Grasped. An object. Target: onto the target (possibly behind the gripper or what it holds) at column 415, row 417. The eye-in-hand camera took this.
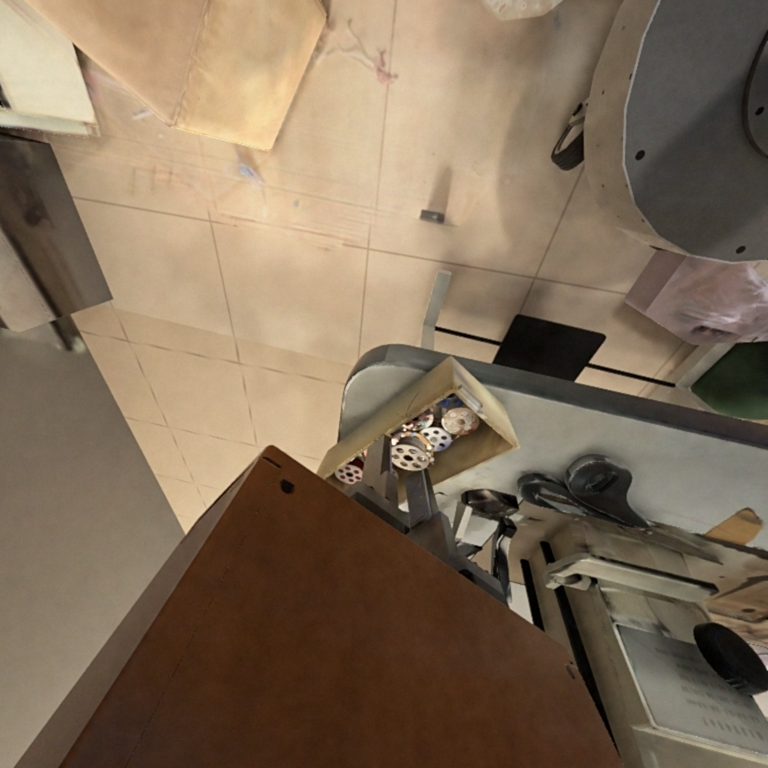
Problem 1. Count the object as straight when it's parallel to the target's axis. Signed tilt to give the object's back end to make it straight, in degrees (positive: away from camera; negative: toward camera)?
-6°

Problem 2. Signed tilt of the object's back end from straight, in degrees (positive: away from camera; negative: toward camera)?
+6°

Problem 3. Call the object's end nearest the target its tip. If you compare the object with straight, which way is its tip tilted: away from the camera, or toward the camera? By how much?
Toward the camera, 6 degrees

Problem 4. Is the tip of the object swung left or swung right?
It's swung right.

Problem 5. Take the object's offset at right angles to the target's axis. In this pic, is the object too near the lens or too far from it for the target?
Too near

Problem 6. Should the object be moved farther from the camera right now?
Yes

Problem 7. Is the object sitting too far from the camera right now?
No
